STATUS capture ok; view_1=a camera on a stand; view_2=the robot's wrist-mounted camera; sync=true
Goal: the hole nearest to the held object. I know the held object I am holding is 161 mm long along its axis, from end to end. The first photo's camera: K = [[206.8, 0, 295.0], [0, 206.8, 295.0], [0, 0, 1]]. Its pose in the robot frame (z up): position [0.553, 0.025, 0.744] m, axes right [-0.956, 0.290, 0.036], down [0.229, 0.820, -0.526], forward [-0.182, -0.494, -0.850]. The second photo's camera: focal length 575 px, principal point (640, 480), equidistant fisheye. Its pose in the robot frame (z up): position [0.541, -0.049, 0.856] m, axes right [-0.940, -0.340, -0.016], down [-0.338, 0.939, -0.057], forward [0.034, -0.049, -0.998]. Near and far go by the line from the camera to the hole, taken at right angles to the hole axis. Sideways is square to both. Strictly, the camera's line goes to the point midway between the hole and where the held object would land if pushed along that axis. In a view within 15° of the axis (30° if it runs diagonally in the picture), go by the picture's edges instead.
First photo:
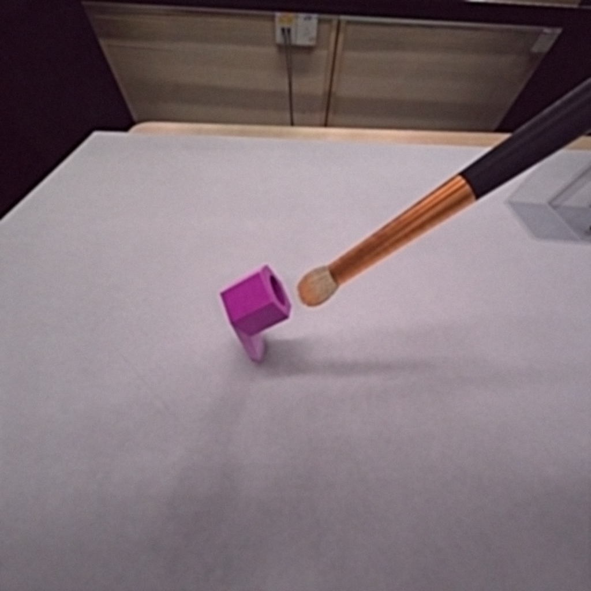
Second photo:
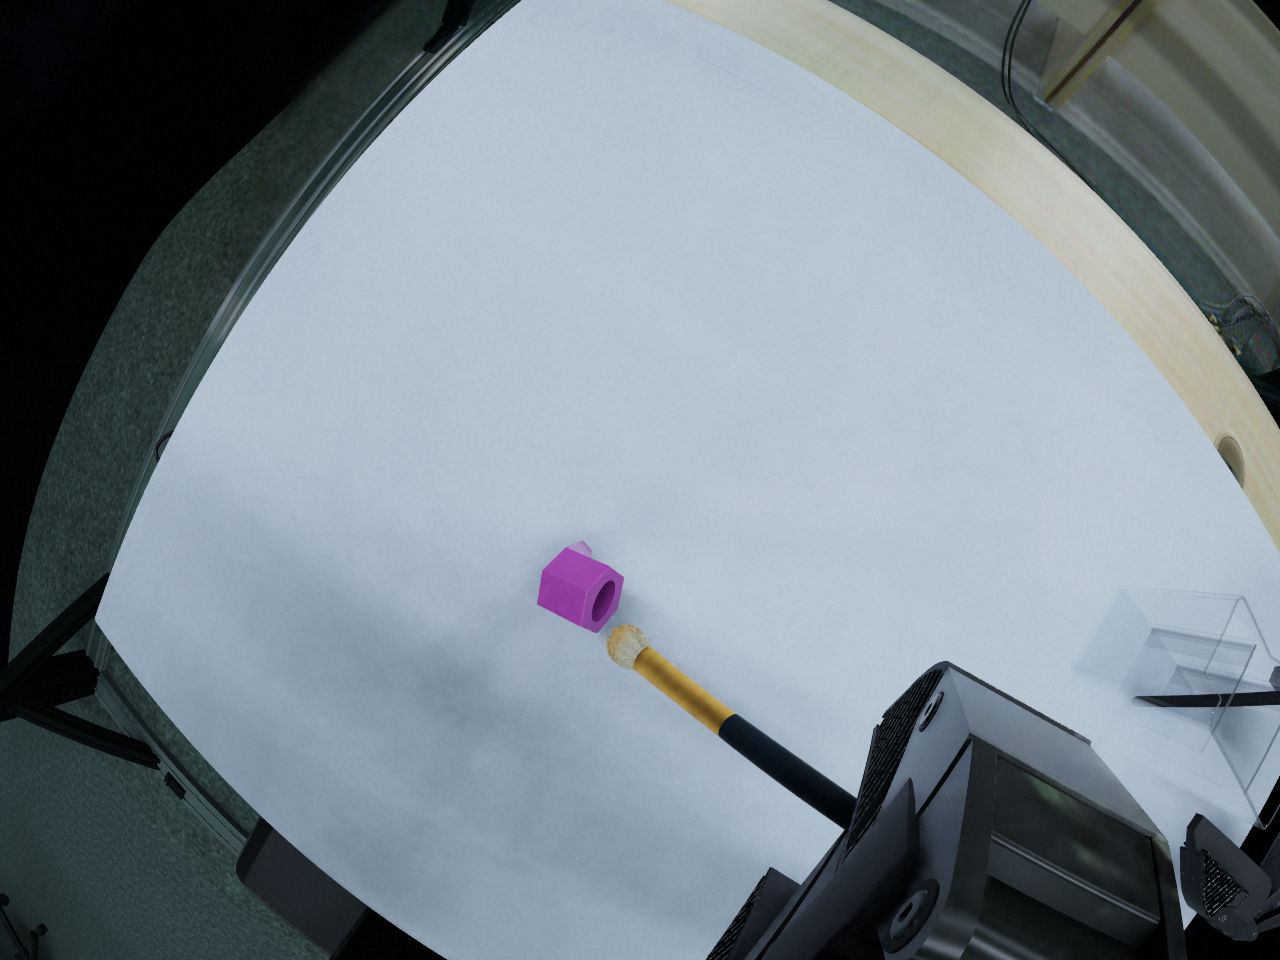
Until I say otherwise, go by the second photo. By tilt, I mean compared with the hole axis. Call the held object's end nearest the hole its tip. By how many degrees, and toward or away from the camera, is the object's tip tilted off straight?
20 degrees, away from the camera.
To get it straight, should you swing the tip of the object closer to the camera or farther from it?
closer
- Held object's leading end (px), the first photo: (300, 297)
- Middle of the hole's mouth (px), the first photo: (277, 290)
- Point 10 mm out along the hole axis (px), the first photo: (300, 278)
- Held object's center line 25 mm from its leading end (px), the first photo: (360, 257)
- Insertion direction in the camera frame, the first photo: [-0.87, 0.44, 0.21]
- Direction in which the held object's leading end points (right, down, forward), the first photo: [-0.69, 0.47, 0.55]
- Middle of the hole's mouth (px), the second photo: (603, 601)
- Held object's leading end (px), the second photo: (614, 634)
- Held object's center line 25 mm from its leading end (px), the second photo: (664, 674)
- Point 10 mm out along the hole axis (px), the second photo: (629, 613)
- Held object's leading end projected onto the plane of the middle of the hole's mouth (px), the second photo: (593, 624)
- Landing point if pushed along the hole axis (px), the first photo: (281, 306)
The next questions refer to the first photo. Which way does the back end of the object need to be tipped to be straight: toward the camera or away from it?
The back end needs to be tipped away from the camera.
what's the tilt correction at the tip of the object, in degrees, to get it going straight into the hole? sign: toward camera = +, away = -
+21°
